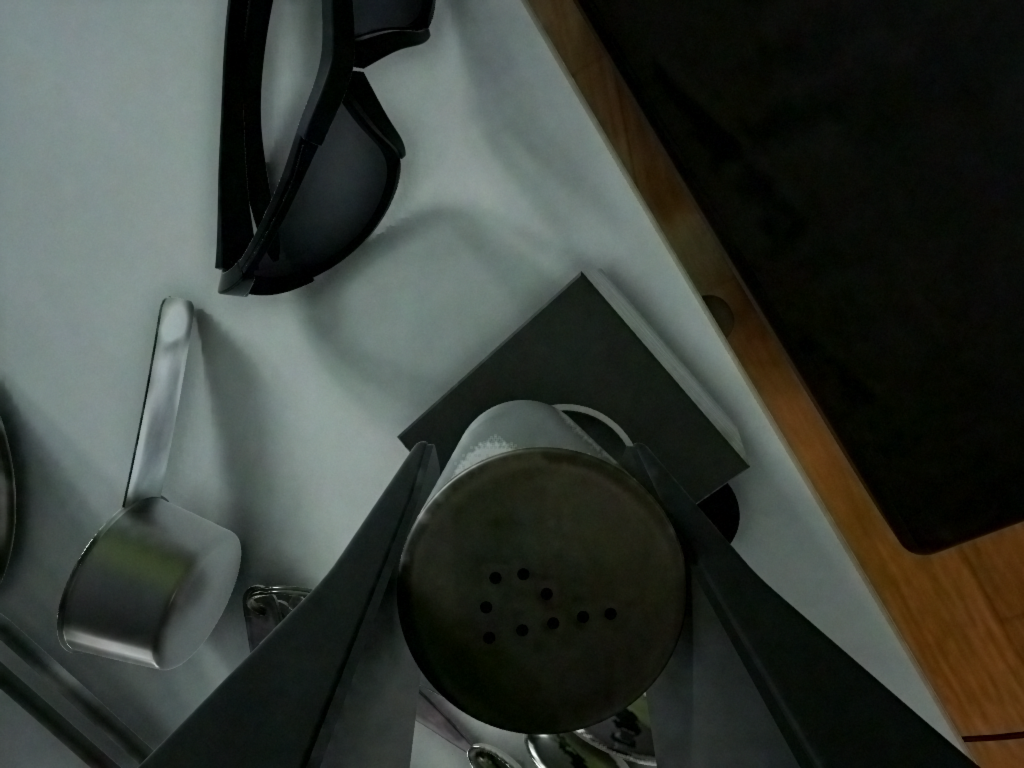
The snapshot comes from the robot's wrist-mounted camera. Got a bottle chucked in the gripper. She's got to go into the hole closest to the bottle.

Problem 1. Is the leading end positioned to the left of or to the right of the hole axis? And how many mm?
left, 8.4 mm
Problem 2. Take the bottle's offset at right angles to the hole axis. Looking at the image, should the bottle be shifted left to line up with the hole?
No
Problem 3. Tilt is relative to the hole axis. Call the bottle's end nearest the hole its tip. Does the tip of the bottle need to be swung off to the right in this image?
Yes.
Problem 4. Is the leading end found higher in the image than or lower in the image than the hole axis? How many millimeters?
higher, 4.7 mm
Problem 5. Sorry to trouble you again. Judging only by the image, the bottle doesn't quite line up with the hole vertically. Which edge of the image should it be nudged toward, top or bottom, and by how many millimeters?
Bottom, 4.7 mm
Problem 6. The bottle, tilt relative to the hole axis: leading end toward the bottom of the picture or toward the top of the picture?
down
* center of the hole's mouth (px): (567, 474)
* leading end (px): (523, 469)
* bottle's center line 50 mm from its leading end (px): (532, 525)
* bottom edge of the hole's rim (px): (566, 536)
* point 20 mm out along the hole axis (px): (552, 504)
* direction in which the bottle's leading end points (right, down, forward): [-0.01, -0.04, 1.00]
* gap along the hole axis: 12.2 mm
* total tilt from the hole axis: 17°
